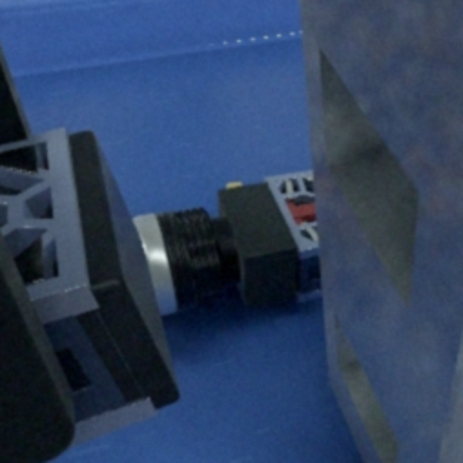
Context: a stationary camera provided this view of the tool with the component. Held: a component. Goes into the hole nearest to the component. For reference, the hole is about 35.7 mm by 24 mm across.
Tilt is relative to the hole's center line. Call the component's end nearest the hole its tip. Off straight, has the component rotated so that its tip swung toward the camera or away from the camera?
Toward the camera
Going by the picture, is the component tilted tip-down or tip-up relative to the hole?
tip-up
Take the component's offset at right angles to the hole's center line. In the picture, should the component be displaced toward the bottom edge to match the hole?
No
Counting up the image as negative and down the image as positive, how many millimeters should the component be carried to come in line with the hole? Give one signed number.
-3 mm
